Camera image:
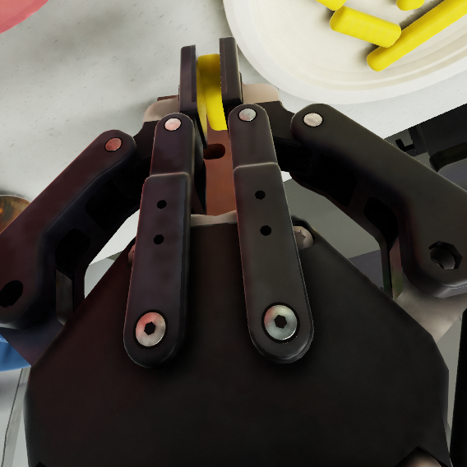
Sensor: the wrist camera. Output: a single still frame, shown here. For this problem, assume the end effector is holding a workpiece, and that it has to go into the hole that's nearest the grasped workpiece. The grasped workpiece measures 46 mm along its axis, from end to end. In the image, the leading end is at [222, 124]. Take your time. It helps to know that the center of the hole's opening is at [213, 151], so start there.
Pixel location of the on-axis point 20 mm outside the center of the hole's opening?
[207, 126]

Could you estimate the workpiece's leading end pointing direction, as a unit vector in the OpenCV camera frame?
[0.14, 0.50, 0.86]

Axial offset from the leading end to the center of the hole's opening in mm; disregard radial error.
17.4 mm

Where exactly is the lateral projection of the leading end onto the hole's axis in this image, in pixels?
[208, 130]

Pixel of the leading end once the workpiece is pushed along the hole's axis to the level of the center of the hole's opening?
[226, 146]

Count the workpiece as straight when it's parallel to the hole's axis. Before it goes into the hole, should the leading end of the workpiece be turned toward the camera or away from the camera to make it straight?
toward

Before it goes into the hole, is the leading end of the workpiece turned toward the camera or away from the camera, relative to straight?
away

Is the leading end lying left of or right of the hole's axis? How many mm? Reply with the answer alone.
right, 7.7 mm

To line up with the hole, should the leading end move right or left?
left

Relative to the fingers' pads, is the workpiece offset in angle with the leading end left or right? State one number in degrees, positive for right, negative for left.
0

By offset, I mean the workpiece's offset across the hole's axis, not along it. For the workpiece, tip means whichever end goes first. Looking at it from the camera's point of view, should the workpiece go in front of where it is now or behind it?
front

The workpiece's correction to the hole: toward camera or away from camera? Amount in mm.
Toward camera, 1.7 mm.

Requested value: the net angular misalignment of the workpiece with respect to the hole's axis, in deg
9 deg
